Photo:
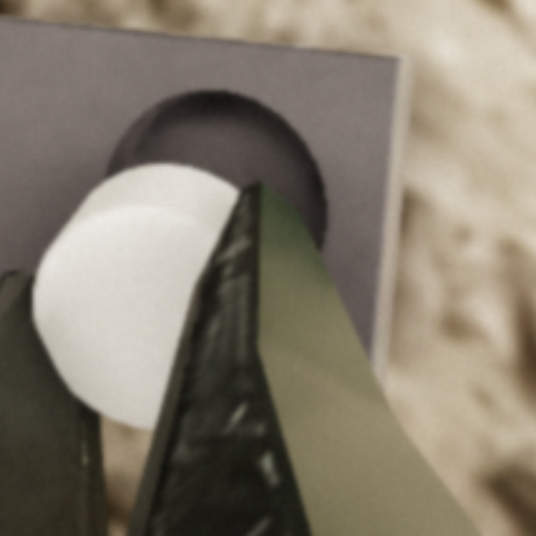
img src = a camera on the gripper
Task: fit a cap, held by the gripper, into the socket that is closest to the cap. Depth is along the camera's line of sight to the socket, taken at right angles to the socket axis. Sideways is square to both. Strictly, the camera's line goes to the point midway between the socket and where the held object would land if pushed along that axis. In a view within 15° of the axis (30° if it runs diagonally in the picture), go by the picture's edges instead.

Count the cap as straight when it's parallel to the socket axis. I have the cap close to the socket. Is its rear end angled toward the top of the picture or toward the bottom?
Bottom

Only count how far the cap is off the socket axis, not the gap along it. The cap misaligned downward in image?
Yes

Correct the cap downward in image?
No

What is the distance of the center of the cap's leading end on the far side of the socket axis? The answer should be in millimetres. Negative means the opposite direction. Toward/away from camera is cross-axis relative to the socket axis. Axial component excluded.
6.8

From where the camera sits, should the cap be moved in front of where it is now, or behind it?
in front

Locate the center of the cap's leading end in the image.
[173, 266]

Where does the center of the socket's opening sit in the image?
[210, 207]

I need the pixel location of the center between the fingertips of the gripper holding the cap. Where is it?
[118, 229]

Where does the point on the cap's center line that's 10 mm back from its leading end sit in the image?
[156, 303]

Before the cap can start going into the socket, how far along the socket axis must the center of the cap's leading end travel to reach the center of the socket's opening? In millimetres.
5.8 mm

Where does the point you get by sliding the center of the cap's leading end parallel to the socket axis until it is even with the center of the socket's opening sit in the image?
[187, 257]
